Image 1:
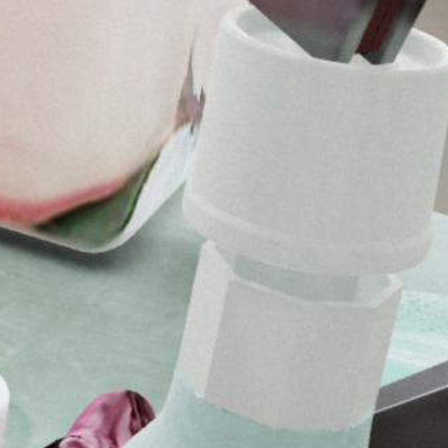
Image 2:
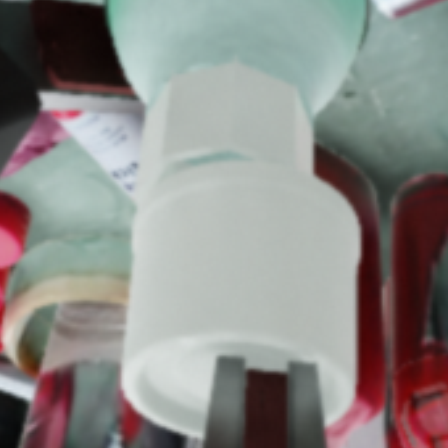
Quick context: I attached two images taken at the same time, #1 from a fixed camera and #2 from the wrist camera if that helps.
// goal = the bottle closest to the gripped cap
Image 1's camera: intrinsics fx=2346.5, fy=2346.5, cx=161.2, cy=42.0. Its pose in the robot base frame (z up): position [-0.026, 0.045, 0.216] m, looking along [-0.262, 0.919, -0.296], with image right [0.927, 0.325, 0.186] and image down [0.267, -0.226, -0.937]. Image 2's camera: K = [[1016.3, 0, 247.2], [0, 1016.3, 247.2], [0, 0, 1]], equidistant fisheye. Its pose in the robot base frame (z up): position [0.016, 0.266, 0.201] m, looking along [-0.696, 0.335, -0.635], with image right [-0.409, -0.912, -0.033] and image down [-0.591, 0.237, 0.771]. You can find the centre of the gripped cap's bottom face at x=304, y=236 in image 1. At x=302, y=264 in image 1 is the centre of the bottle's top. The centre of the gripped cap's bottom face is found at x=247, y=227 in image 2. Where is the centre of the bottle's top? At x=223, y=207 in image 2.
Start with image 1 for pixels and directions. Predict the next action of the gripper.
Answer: Tilt the gripped cap's rear end 2.4 degrees right and 2.5 degrees toward the camera, pivoting on its leading end. Shift the gripped cap 4 mm away from the camera. Then slide it straight on.
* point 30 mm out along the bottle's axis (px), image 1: x=352, y=41
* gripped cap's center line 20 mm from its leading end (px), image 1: x=331, y=82
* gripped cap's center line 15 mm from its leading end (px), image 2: x=242, y=320
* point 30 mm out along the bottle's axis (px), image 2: x=212, y=387
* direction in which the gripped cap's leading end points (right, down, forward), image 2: [0.04, -0.81, 0.59]
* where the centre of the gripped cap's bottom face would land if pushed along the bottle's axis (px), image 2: x=248, y=199
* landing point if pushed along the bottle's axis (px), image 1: x=295, y=274

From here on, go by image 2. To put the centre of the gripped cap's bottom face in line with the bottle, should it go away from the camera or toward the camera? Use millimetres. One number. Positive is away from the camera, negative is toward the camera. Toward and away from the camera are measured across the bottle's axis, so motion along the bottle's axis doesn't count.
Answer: 2

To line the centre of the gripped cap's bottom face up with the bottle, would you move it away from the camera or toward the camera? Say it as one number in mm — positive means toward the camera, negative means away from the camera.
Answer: -2
